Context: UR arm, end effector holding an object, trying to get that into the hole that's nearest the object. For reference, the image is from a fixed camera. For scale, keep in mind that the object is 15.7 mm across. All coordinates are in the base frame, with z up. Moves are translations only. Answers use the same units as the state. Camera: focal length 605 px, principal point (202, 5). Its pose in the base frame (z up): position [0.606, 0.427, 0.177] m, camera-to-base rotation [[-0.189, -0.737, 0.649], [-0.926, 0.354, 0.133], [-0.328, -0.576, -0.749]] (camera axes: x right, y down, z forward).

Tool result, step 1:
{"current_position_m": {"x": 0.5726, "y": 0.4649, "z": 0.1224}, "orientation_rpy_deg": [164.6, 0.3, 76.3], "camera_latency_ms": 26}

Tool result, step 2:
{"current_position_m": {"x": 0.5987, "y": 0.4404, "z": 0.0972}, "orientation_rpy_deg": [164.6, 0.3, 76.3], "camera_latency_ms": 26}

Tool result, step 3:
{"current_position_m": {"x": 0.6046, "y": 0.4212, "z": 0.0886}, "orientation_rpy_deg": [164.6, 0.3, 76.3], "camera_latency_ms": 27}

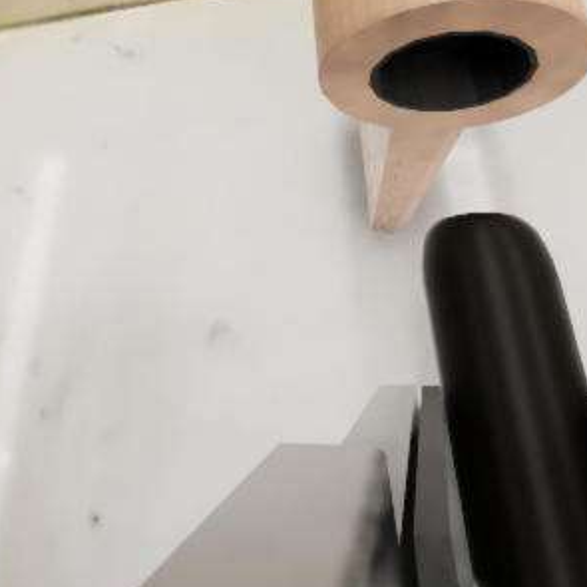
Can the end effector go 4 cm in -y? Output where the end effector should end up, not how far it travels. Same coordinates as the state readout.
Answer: {"x": 0.6046, "y": 0.3812, "z": 0.0886}
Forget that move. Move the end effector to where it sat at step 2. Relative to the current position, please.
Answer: {"x": -0.0059, "y": 0.0192, "z": 0.0086}
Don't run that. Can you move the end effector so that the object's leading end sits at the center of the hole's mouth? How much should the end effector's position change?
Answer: {"x": 0.0179, "y": -0.0050, "z": 0.0067}
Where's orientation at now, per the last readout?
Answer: [164.6, 0.3, 76.3]
